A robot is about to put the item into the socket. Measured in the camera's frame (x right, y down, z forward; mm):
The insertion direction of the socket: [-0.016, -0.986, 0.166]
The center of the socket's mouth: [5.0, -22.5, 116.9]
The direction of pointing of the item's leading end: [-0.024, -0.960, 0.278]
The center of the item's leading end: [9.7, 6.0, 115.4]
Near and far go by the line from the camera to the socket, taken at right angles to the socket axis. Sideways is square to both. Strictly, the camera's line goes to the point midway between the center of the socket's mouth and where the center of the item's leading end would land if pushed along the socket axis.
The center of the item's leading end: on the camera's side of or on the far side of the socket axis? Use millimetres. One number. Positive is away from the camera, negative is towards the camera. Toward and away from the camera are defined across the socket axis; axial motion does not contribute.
3.6

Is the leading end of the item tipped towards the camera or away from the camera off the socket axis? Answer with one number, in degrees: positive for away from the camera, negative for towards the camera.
7

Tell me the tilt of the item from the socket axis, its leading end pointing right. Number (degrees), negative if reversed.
-1

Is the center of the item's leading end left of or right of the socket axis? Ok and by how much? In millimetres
Right, 4.0 mm
